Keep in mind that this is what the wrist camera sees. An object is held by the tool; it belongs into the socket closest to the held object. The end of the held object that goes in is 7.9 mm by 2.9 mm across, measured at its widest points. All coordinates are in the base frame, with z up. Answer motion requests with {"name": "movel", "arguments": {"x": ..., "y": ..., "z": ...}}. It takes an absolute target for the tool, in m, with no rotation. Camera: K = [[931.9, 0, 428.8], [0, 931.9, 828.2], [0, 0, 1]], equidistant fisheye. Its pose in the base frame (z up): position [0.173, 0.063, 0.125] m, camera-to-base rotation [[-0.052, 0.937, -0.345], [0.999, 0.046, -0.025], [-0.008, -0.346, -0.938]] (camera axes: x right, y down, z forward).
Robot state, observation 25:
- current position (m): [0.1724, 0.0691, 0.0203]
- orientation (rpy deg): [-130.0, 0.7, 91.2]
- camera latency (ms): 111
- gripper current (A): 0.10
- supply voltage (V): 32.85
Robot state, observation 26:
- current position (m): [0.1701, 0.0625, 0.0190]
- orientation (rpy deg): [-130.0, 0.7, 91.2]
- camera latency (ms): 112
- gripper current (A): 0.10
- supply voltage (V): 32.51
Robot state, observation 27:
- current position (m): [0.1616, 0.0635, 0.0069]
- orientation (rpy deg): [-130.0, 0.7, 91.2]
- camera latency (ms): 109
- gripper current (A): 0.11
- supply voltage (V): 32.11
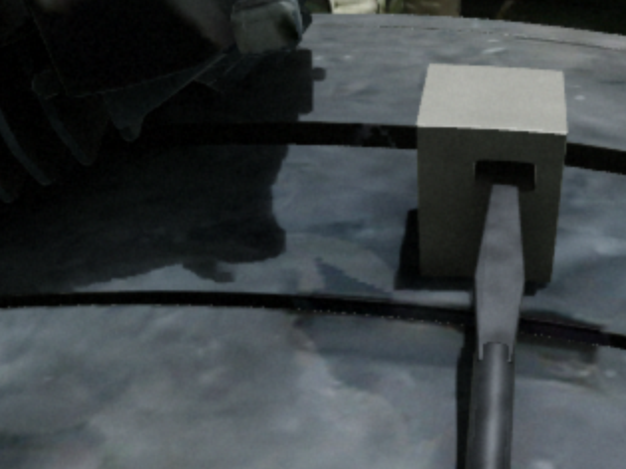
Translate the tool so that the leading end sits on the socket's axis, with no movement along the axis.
{"name": "movel", "arguments": {"x": 0.1616, "y": 0.0634, "z": 0.0091}}
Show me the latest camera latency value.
109 ms
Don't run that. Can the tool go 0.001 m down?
{"name": "movel", "arguments": {"x": 0.1616, "y": 0.0635, "z": 0.0059}}
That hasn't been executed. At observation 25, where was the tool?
[0.1724, 0.0691, 0.0203]
